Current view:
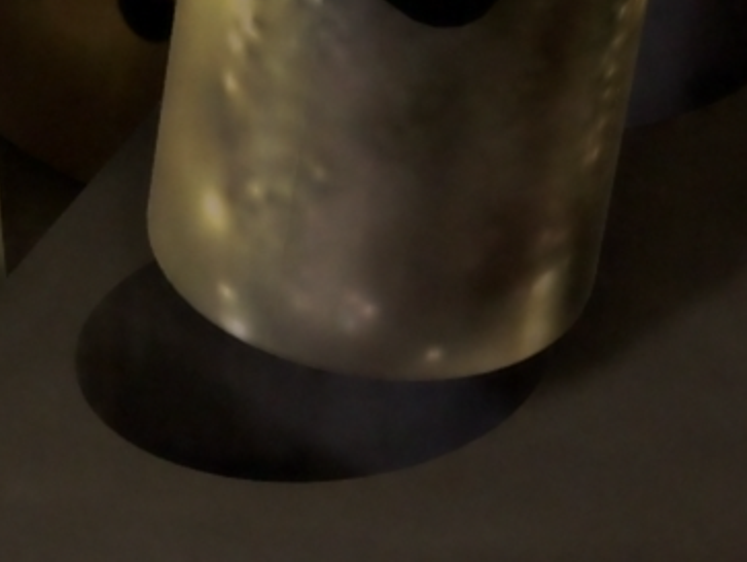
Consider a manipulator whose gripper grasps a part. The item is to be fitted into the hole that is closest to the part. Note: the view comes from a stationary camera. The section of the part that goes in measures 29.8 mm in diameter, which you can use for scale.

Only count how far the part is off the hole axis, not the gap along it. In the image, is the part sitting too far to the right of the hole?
Yes
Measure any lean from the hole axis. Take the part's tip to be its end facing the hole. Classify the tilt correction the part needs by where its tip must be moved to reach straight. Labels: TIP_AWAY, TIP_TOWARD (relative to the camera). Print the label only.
TIP_TOWARD
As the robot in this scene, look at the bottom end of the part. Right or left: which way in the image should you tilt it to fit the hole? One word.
right
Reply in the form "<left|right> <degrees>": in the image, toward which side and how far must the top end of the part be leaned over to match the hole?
left 10
